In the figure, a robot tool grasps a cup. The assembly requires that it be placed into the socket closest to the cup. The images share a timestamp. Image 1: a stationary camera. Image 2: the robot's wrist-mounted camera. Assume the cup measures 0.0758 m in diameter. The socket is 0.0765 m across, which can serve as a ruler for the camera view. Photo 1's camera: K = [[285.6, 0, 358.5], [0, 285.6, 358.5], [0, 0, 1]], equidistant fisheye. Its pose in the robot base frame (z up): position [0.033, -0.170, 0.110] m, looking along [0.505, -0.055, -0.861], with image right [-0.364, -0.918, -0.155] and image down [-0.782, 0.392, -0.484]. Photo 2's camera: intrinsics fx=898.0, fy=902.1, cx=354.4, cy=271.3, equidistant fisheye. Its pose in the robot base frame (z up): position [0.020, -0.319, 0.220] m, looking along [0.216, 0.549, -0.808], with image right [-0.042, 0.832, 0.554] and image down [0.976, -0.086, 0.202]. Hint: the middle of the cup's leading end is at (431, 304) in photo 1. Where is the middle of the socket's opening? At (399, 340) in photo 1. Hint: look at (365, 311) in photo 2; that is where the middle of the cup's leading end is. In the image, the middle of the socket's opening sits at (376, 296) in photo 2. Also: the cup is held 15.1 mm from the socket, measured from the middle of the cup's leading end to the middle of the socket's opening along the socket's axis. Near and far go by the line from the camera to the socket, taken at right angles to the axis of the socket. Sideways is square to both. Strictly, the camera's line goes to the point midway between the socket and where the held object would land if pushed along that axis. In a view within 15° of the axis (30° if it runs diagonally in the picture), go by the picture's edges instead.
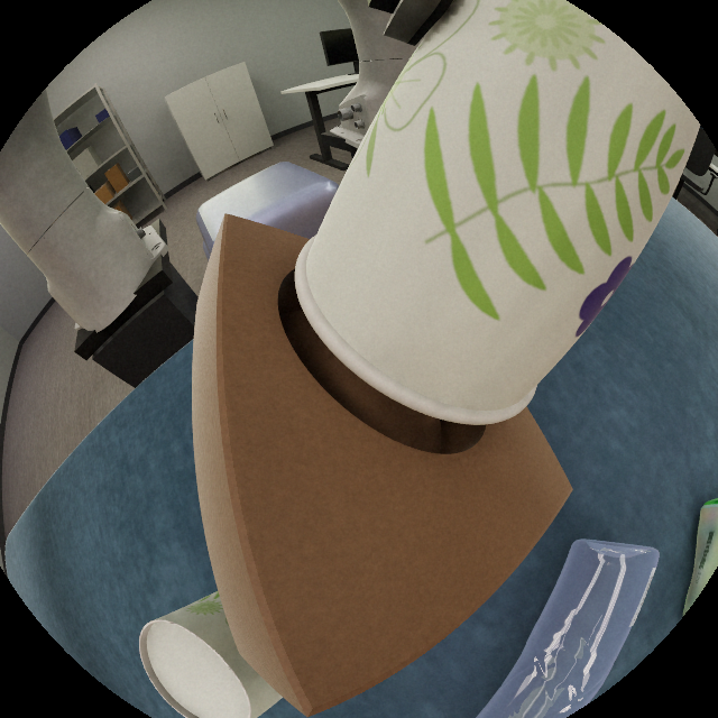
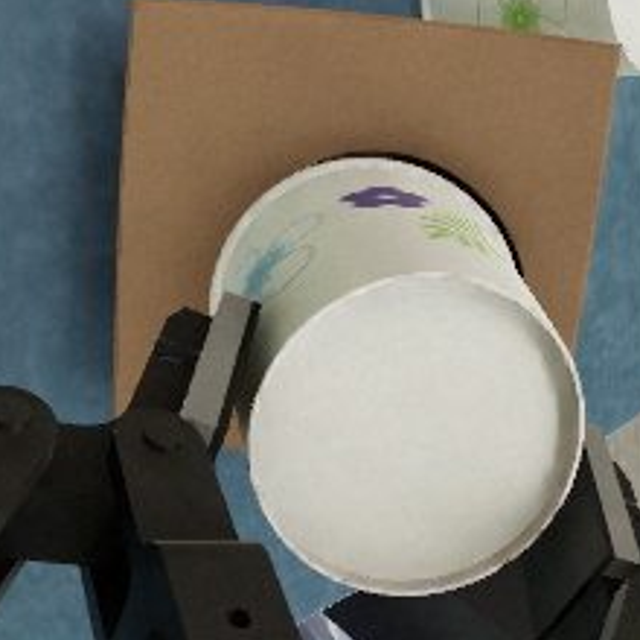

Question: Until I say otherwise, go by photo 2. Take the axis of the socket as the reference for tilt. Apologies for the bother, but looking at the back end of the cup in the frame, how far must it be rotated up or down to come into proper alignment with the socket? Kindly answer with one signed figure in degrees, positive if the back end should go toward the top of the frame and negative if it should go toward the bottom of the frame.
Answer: -2°
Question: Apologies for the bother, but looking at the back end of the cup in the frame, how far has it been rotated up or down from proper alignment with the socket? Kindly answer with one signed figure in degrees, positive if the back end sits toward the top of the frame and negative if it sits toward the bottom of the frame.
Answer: +2°
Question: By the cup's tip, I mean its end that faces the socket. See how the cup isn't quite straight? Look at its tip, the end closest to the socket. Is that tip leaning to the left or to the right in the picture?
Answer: Left
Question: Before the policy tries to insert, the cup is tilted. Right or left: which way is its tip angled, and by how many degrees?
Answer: Left, 16 degrees
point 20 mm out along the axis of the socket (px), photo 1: (442, 291)
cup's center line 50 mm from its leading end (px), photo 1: (532, 144)
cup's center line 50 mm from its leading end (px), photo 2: (391, 374)
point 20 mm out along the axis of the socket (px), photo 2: (362, 318)
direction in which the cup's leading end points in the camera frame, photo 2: [-0.09, -0.19, 0.98]
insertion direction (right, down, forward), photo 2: [0.19, -0.23, 0.95]
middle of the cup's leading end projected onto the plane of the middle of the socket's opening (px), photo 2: (376, 295)
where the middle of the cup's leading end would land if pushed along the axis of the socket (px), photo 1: (400, 340)
